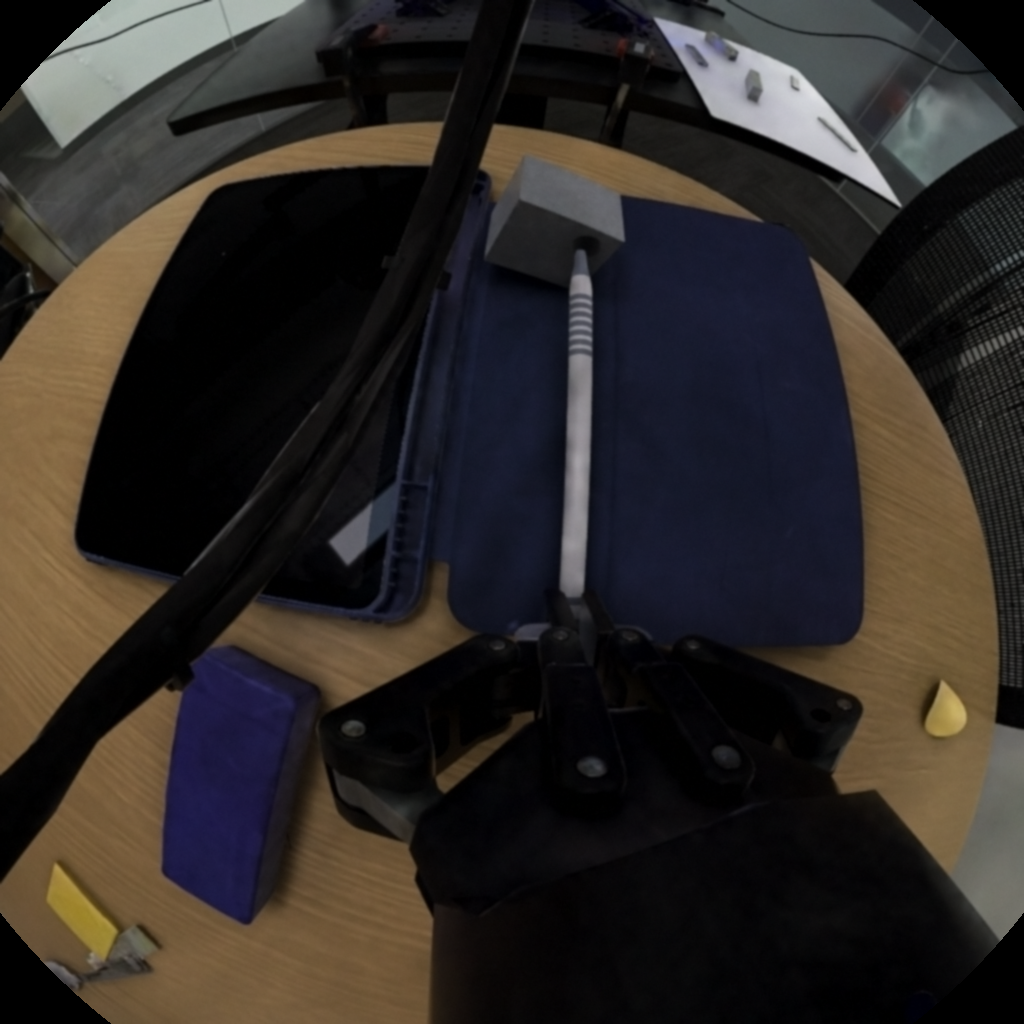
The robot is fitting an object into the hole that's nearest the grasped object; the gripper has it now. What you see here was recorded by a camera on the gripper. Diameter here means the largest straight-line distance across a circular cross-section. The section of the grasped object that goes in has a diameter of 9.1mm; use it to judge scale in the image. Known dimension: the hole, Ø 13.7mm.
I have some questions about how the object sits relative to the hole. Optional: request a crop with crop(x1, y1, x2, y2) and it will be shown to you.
crop(520, 190, 640, 310)
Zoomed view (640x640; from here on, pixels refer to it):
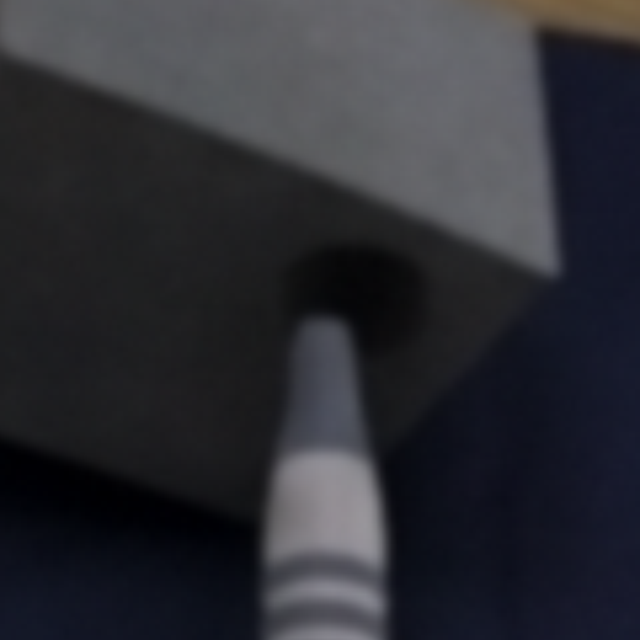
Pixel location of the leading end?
[322, 325]
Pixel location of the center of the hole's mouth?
[354, 301]
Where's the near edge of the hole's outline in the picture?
[354, 243]
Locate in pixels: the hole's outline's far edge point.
[354, 356]
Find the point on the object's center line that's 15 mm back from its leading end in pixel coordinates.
[324, 479]
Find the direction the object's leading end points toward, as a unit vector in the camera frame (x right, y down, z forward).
[0.05, -1.00, 0.02]
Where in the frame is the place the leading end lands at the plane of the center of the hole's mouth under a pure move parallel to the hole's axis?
[322, 262]
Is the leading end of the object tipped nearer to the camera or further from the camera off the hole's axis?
Nearer
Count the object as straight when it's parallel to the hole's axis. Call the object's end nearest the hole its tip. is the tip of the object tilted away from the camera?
no
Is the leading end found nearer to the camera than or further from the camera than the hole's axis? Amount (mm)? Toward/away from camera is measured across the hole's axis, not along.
5 mm nearer
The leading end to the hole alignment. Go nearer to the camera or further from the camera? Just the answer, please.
Further
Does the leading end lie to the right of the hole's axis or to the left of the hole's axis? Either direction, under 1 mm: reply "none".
Left
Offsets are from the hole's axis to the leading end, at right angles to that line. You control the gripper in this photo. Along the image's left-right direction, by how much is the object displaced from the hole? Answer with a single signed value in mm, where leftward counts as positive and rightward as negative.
+3 mm
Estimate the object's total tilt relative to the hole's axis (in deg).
11
